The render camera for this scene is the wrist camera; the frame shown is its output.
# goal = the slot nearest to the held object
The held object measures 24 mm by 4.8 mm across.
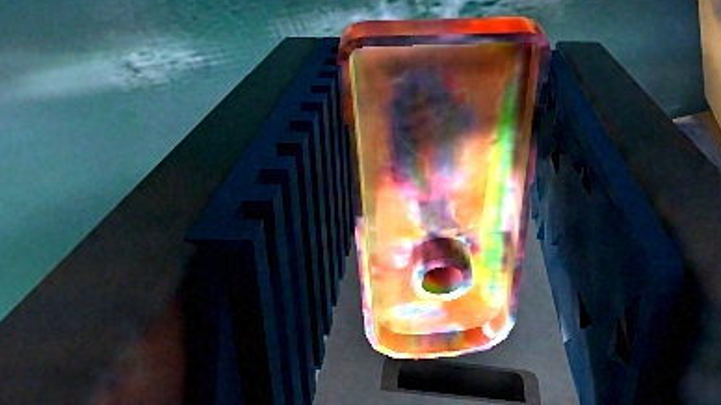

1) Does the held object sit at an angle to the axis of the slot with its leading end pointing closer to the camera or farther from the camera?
Farther
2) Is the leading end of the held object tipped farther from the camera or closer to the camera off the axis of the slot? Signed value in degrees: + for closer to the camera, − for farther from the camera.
-3
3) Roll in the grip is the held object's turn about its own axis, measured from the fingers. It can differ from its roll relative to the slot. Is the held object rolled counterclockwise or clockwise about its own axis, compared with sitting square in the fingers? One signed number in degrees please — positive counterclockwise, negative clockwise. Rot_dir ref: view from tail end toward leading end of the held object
5
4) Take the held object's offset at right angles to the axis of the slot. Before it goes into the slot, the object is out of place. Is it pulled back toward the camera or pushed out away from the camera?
Pulled back
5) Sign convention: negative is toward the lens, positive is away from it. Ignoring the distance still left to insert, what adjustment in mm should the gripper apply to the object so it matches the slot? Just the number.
5.3
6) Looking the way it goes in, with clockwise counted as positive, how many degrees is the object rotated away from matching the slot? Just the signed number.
-6
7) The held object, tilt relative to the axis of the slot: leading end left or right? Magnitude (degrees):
Right, 9 degrees
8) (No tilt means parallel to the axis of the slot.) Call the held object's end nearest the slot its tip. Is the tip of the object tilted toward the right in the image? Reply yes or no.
yes
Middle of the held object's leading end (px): x=439, y=343
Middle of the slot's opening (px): x=462, y=380
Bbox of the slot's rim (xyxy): [396, 358, 525, 402]
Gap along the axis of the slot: 16.5 mm
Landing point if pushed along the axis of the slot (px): x=423, y=393
